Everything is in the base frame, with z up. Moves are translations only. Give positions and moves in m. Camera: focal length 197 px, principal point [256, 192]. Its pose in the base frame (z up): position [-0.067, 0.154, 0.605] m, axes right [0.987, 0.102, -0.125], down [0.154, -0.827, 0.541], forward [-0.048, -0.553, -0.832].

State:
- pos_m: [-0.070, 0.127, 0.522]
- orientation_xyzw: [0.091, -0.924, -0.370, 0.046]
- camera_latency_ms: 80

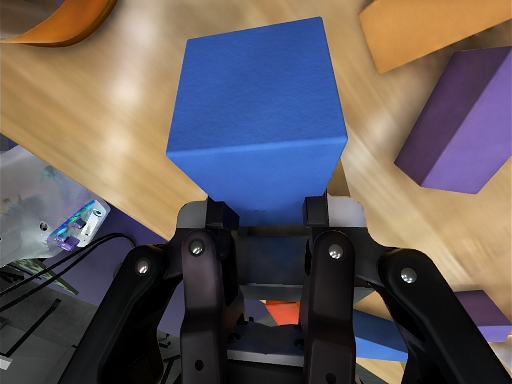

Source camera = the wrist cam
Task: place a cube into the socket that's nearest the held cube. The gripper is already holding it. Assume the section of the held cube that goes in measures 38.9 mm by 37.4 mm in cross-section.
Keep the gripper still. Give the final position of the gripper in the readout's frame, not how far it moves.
[-0.070, 0.127, 0.522]
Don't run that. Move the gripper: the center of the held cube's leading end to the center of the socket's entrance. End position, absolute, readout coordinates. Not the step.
[-0.067, 0.122, 0.522]
